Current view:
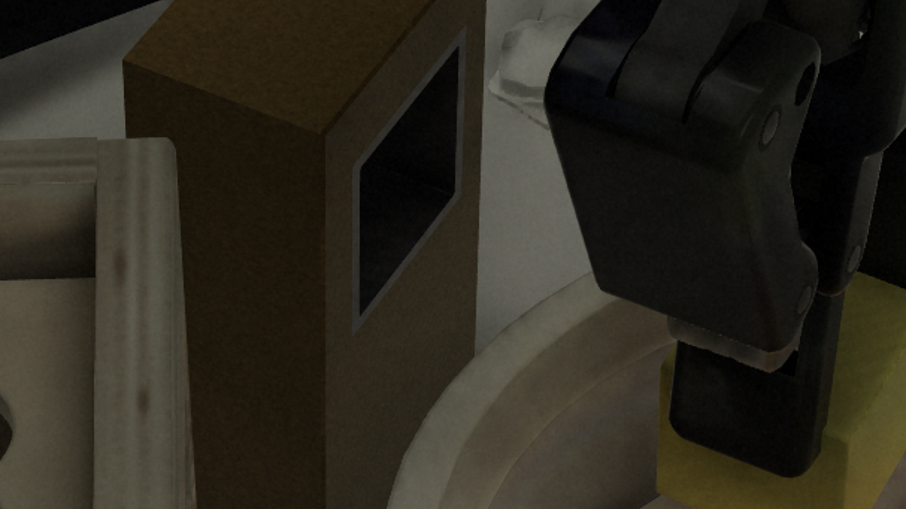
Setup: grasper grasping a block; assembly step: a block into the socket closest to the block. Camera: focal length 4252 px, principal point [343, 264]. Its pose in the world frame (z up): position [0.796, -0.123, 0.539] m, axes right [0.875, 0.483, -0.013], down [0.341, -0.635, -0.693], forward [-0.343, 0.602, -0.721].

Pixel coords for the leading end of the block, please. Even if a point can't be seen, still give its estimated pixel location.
[700, 360]
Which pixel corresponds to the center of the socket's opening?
[409, 181]
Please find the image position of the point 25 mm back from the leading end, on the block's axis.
[855, 421]
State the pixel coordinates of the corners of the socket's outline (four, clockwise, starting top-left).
[459, 44], [455, 193], [359, 317], [359, 168]
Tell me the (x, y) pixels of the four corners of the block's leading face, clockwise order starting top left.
[747, 226], [740, 354], [654, 493], [658, 367]
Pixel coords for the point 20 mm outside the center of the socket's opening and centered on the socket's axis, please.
[523, 224]
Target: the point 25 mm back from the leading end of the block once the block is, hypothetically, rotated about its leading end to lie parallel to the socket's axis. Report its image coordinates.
[855, 420]
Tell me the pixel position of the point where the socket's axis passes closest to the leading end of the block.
[740, 306]
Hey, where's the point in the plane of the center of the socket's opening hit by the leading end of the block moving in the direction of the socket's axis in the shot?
[366, 231]
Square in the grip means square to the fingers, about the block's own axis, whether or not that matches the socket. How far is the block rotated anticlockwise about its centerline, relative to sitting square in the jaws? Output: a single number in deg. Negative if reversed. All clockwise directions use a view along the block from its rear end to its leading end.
+10.0
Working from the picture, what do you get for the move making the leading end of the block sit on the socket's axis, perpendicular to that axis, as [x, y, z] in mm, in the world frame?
[0.0, 13.9, -1.3]
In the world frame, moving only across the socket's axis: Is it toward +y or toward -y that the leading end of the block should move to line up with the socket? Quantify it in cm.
+y, 1.39 cm
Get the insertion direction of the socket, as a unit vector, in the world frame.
[-1.00, 0.00, 0.00]
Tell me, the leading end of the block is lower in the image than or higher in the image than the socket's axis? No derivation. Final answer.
Lower
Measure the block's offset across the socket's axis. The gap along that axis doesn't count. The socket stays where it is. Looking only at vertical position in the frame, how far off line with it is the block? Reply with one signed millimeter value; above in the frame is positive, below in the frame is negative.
-9.6 mm
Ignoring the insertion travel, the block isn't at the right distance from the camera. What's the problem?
It's too close to the camera.
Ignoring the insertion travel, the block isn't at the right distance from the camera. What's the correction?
Move it farther from the camera.
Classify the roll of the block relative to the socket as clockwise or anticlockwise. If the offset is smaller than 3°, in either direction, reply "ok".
Anticlockwise
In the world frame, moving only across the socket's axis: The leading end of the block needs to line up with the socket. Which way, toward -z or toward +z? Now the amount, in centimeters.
-z, 0.13 cm
